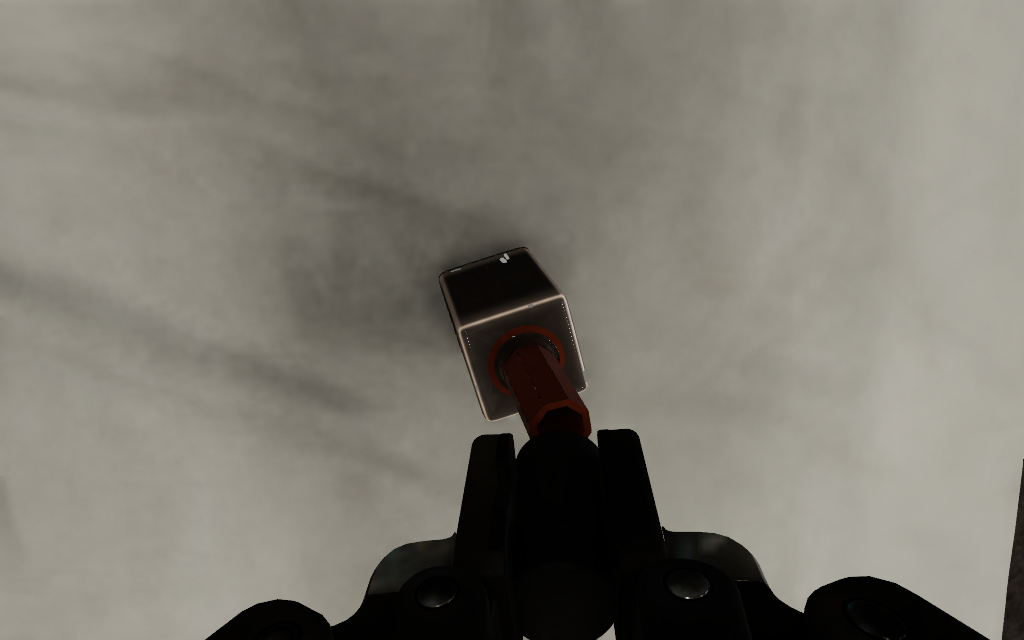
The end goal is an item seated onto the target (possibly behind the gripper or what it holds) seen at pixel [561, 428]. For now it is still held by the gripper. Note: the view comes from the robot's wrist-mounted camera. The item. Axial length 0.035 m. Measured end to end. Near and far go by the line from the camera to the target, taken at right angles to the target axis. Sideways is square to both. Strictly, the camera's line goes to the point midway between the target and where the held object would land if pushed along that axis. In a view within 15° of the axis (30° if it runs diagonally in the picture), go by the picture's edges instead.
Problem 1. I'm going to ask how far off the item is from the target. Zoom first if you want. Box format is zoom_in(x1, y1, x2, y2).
zoom_in(390, 300, 730, 640)
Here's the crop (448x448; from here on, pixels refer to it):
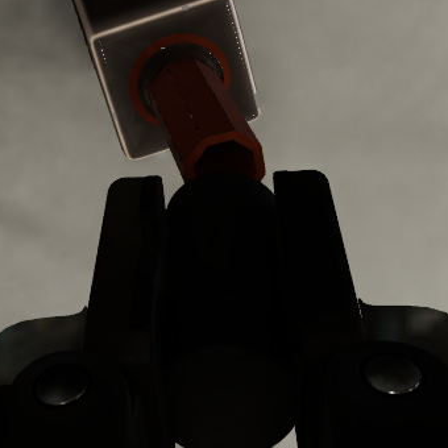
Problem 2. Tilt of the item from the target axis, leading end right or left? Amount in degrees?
right, 14.1°
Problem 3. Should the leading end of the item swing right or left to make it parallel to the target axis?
left
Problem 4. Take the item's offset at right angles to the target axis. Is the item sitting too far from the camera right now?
Yes
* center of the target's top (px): (225, 169)
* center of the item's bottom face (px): (224, 220)
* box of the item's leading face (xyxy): [164, 170, 283, 268]
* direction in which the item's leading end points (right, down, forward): [0.05, -0.41, 0.91]
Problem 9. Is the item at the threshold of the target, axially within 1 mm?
no
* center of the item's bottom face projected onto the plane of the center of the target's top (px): (213, 197)
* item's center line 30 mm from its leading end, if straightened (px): (288, 356)
